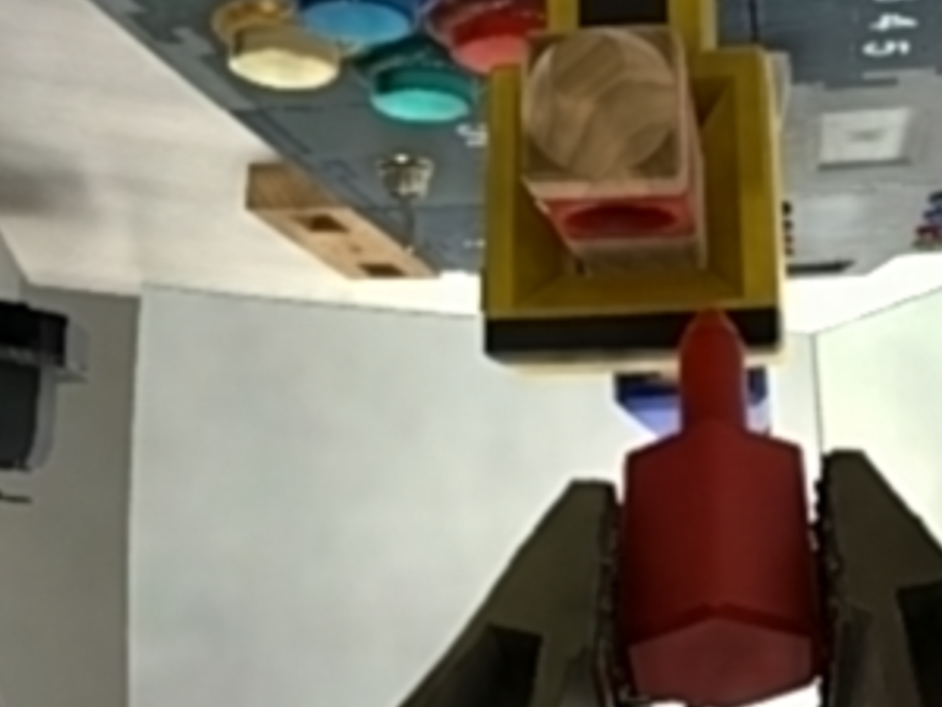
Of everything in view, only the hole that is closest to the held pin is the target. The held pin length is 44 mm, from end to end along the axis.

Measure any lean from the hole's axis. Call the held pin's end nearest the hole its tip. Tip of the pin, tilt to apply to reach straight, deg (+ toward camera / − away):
36.1°

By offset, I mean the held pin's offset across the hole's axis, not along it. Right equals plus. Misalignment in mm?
9.6 mm

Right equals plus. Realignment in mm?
-9.6 mm

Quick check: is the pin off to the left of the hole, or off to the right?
It's off to the right.

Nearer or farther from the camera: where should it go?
nearer
